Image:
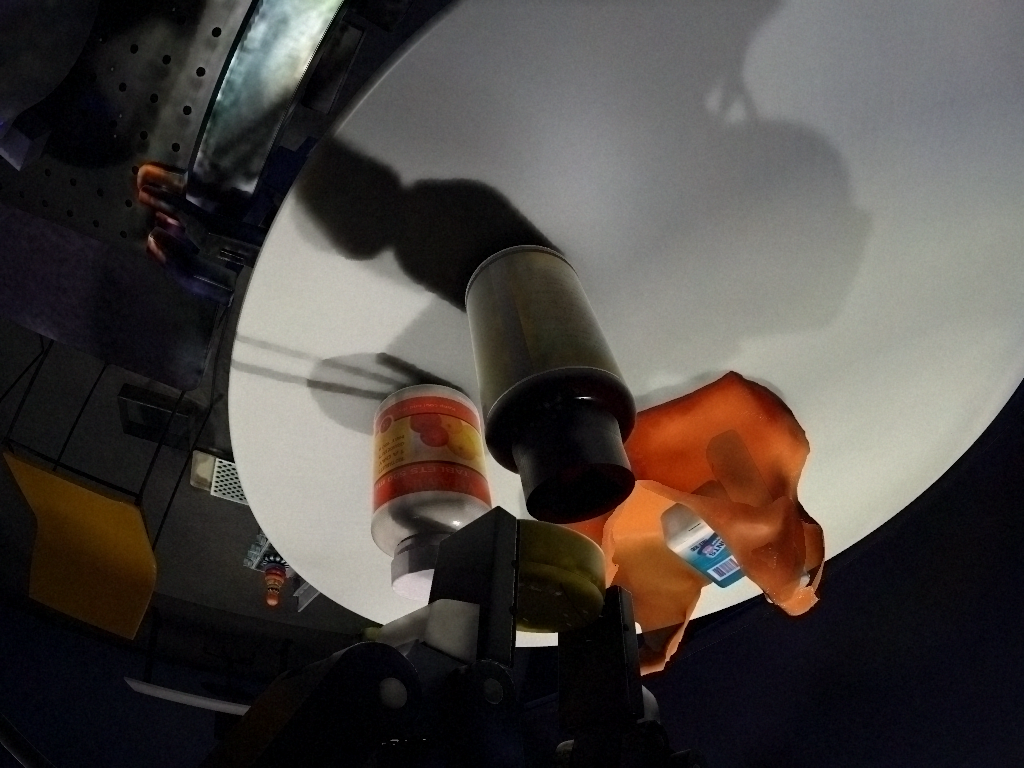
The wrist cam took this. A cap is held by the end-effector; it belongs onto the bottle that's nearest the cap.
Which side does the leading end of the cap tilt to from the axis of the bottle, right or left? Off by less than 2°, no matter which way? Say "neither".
Right

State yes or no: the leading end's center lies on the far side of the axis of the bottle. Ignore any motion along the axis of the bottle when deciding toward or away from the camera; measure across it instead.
No

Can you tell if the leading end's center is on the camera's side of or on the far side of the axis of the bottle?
Camera's side

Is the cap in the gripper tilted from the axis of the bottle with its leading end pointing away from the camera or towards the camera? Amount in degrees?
6° away

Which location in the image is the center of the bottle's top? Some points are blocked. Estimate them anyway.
(581, 496)

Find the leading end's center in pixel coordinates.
(530, 558)

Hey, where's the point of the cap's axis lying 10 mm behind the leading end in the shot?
(525, 591)

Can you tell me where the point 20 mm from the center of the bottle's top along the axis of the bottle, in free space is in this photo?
(598, 557)

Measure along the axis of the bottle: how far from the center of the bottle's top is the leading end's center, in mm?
16.9 mm

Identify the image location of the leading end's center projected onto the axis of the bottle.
(595, 547)

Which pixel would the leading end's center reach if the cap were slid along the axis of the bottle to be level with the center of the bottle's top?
(520, 504)
